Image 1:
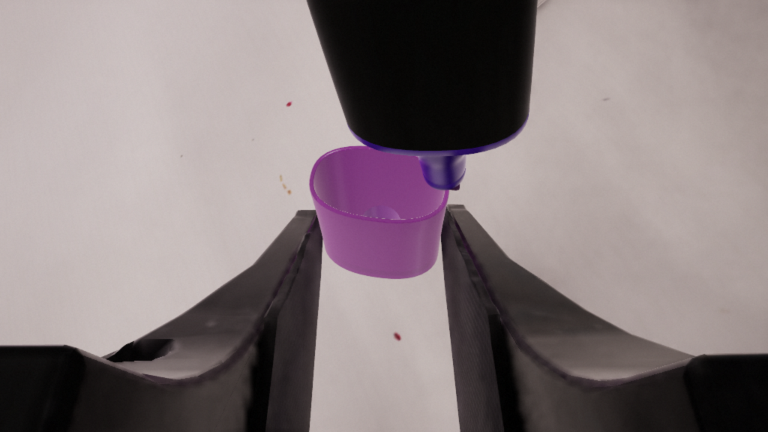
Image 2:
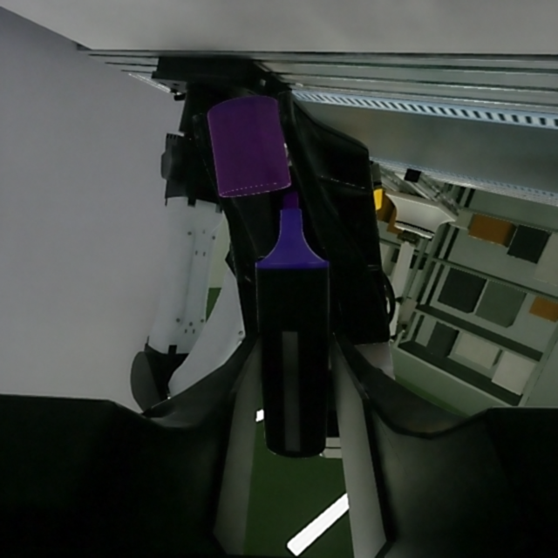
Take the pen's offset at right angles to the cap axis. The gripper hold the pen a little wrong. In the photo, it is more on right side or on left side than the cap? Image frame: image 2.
Right side
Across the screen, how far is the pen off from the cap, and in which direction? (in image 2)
13.0 mm to the right
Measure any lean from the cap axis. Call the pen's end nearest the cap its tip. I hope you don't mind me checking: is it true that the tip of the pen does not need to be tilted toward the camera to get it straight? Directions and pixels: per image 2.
Yes
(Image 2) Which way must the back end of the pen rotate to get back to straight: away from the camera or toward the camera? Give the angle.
Toward the camera, 3°
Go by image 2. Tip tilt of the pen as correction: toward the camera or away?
As correction, the tip should be tilted 3° away from the camera.
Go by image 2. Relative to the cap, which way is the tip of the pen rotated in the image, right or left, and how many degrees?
Right, 7 degrees
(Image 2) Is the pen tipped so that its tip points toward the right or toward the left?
Its tip points toward the right.
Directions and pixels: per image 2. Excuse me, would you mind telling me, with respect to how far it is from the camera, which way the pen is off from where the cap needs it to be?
Too near the camera
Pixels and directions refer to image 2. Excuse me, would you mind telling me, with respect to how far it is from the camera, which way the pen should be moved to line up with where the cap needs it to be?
Farther from the camera
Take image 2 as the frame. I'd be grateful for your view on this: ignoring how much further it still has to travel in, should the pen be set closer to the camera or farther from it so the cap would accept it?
farther
